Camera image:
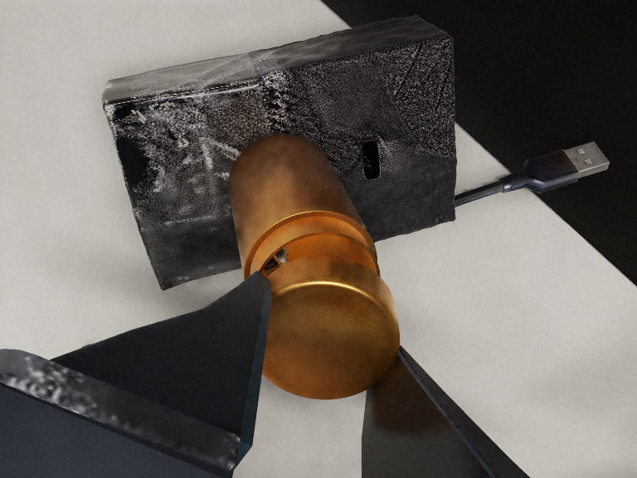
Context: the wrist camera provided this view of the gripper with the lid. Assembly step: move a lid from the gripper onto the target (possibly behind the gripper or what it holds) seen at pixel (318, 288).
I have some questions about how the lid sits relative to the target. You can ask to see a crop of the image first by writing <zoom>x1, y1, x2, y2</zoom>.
<zoom>210, 200, 420, 410</zoom>
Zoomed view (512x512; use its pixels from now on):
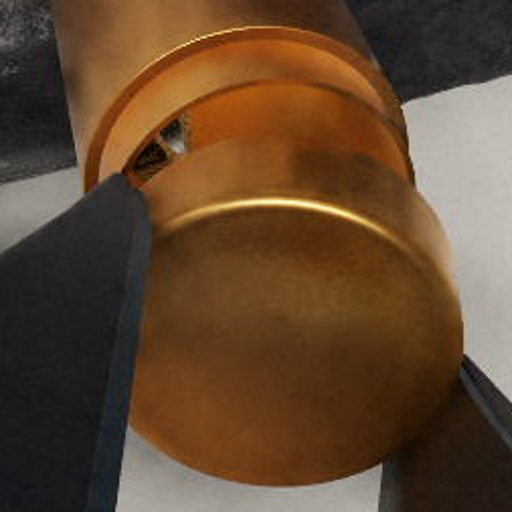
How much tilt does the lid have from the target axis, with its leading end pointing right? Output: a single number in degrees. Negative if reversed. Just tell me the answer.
+12
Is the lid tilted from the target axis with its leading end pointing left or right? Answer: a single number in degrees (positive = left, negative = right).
-12
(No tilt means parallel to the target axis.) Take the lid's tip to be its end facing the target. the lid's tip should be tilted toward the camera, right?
yes
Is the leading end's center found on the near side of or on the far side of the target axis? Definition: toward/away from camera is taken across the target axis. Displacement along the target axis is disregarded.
far side
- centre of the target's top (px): (264, 215)
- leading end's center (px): (279, 284)
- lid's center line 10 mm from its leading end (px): (276, 351)
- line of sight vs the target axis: 37 deg
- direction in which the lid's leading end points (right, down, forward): [0.03, -0.49, 0.87]
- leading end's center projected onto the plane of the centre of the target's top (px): (267, 250)
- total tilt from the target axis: 13 deg
